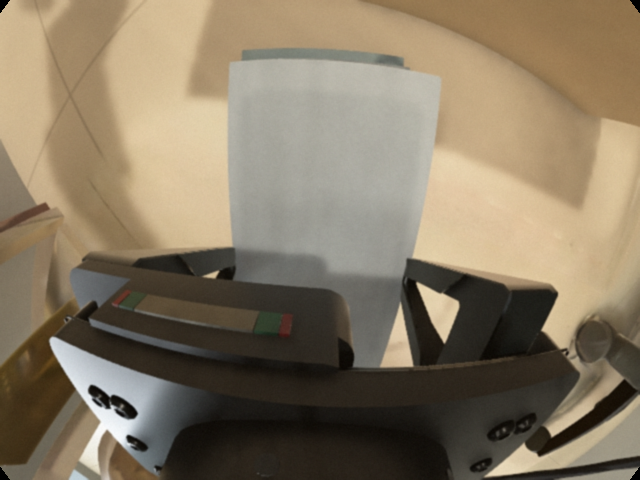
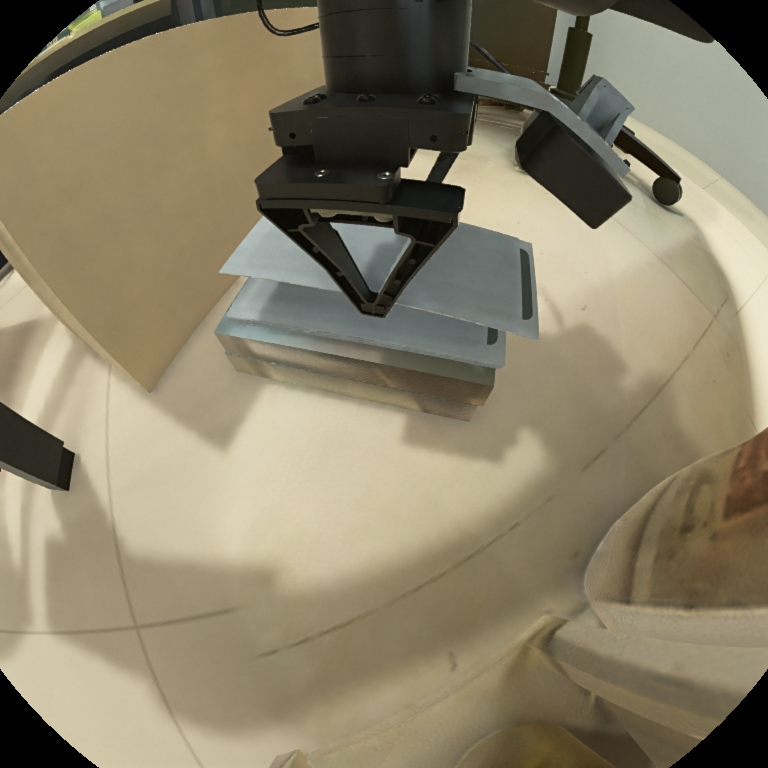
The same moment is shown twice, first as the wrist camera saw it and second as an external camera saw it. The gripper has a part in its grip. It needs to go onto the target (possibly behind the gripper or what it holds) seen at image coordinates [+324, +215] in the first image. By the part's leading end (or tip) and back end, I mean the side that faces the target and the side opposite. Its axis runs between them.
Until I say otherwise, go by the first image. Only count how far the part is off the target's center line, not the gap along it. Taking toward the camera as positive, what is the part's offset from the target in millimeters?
-14.2 mm

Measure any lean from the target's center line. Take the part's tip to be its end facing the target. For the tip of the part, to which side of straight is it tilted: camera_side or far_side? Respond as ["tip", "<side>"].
["tip", "camera_side"]
